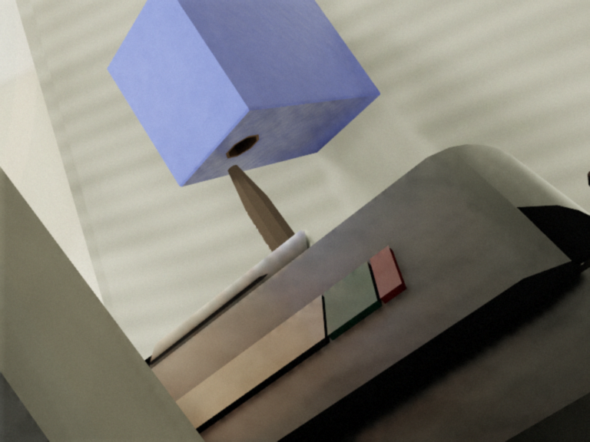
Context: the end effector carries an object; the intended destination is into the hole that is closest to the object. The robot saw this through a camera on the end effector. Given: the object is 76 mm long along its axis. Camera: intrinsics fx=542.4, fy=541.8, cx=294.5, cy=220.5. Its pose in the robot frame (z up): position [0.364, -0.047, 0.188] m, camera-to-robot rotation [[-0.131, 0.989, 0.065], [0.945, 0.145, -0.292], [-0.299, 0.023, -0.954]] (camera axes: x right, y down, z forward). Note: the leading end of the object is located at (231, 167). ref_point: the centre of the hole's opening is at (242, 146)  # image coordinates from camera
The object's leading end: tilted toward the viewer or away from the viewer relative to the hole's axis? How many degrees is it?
Away, 5°

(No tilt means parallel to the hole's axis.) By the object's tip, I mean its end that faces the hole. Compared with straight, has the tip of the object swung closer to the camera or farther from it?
farther

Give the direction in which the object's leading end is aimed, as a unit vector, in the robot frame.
[-0.70, -0.71, -0.08]

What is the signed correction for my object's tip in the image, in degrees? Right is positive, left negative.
2°

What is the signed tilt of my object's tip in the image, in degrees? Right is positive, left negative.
-2°

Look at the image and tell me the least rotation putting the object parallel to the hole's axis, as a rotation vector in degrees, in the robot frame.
[-3, 4, -3]

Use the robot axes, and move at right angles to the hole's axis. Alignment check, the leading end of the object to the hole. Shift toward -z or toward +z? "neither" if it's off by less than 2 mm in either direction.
neither
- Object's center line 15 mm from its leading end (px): (263, 214)
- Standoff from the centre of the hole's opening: 3.0 mm
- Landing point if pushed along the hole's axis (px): (225, 158)
